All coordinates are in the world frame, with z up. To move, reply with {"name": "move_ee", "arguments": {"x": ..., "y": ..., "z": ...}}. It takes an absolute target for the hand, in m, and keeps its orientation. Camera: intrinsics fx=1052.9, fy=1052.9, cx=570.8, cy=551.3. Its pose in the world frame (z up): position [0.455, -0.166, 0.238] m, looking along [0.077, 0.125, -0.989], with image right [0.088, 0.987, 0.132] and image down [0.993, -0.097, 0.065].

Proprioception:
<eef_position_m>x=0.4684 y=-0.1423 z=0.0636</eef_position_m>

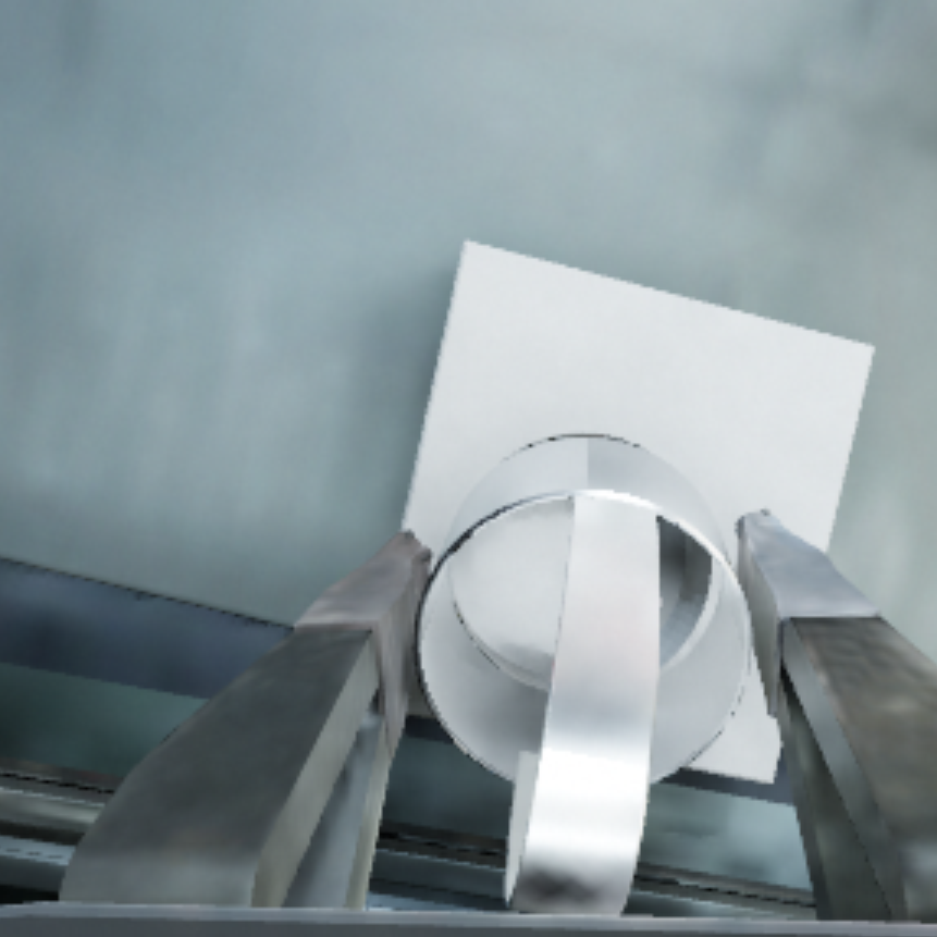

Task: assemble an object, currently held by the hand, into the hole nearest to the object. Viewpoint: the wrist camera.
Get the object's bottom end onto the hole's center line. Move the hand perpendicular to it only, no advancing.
{"name": "move_ee", "arguments": {"x": 0.4692, "y": -0.1385, "z": 0.0636}}
